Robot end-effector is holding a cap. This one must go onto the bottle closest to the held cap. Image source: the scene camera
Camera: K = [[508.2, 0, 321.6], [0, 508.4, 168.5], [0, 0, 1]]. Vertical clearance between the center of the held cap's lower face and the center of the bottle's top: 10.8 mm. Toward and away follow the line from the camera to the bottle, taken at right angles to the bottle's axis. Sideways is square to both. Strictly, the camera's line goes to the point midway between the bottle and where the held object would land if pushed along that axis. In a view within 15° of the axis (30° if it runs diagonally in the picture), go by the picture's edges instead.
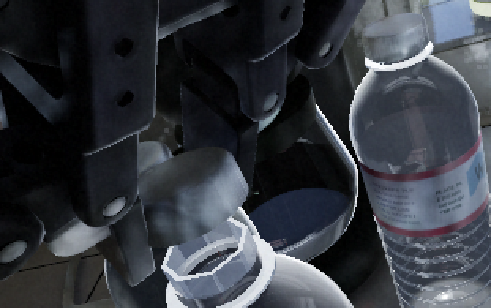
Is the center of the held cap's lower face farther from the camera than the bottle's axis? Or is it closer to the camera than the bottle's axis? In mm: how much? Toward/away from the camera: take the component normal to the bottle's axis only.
0.5 mm farther
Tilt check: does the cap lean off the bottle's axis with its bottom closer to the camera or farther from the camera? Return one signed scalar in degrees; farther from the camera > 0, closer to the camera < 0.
-6
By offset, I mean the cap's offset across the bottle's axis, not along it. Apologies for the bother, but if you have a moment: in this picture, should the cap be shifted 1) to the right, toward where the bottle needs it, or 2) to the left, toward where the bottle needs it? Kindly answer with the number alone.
2
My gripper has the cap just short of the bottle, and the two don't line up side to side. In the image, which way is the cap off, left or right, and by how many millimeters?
Right, 2.1 mm
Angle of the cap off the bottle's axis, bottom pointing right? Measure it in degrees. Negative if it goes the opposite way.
0
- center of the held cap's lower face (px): (194, 211)
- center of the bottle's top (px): (204, 246)
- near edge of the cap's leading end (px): (207, 234)
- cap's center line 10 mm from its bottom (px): (177, 178)
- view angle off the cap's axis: 66 deg
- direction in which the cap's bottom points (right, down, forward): [0.33, 0.84, 0.43]
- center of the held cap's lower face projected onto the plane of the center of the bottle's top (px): (211, 241)
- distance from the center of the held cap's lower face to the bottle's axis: 2.1 mm
